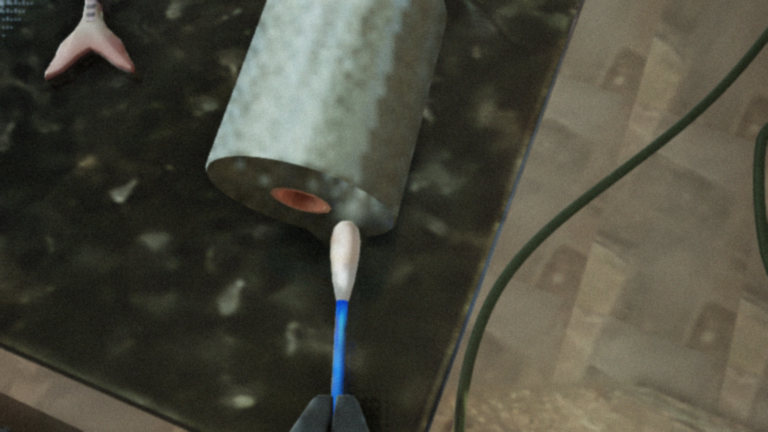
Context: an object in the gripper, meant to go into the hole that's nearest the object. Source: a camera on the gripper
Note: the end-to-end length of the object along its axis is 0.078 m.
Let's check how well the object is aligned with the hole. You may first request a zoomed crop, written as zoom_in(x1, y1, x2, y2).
zoom_in(230, 150, 450, 370)
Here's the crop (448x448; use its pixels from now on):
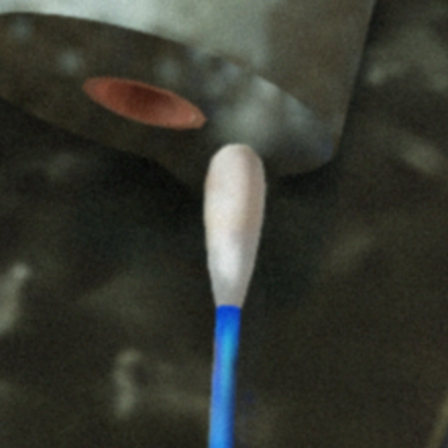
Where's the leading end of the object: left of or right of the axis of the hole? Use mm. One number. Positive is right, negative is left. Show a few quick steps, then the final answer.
Leading end at (237, 146), hole at (144, 103)
Gap along the axis ≈ 0.7 mm
Pushed straight in, it lands at (239, 139)
Its miss has a component of 101.2 px right
Scale that way ≈ 10.24 px/mm
Offset = 101.2 / 10.24 = 9.9 mm
Final answer: 9.9
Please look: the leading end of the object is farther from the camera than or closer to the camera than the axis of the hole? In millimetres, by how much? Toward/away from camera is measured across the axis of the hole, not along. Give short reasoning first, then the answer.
Leading end at (237, 146), hole at (144, 103)
Gap along the axis ≈ 0.7 mm
Pushed straight in, it lands at (239, 139)
Its miss has a component of 7.4 px farther from the camera
Scale that way ≈ 3.06 px/mm
Offset = 7.4 / 3.06 = 2.4 mm
Final answer: 2.4 mm farther
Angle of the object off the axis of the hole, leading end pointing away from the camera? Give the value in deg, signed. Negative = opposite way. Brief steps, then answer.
If it were straight, the object would be seen about 73° from end-on
It's seen about 67° from end-on
Its tail end leans 73 - 67 = 6° closer to the camera, so its leading end points farther from the camera
Final answer: 6
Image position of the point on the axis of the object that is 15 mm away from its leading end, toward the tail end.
(229, 292)
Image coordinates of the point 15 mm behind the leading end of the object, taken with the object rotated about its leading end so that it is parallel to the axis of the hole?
(196, 291)
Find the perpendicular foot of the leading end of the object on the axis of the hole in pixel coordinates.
(142, 110)
